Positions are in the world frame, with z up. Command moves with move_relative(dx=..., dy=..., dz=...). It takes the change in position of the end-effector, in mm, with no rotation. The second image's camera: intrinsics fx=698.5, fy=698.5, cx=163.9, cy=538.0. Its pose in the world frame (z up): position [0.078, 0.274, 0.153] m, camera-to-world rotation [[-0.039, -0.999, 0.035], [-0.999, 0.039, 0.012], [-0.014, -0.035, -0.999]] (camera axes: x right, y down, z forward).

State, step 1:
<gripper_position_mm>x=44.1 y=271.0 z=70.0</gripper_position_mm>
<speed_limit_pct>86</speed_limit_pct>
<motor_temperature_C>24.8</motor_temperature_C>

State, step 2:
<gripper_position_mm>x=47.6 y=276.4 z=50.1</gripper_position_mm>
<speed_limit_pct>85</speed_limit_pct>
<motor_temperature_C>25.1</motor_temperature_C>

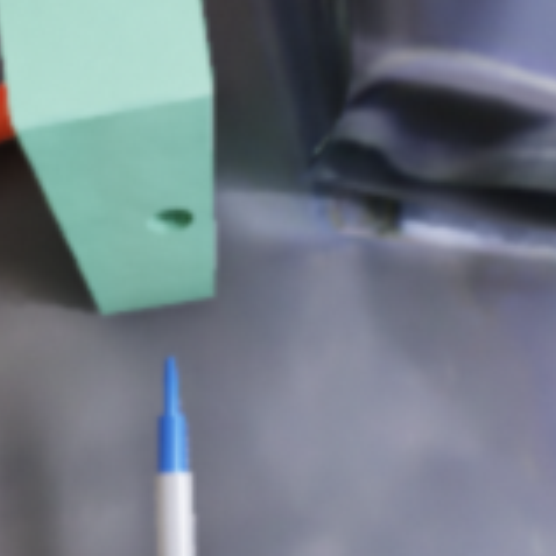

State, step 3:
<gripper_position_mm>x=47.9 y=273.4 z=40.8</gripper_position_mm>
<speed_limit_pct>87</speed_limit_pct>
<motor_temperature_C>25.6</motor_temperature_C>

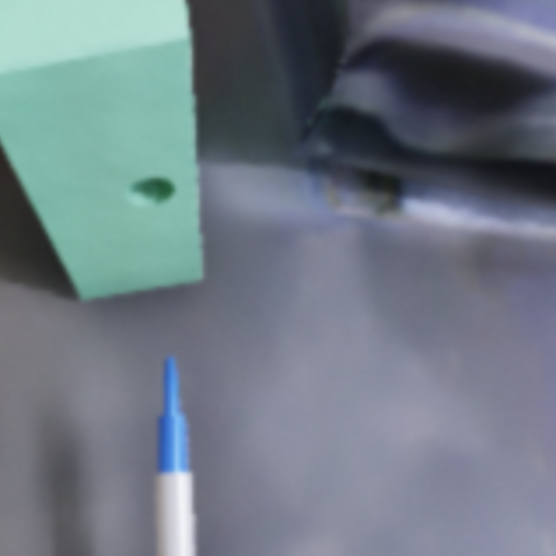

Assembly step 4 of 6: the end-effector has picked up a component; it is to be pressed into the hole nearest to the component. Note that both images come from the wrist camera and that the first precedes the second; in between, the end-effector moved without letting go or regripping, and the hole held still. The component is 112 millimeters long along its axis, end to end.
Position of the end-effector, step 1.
x=44.1 y=271.0 z=70.0
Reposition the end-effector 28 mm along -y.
move_relative(dx=0.0, dy=-28.0, dz=0.0)
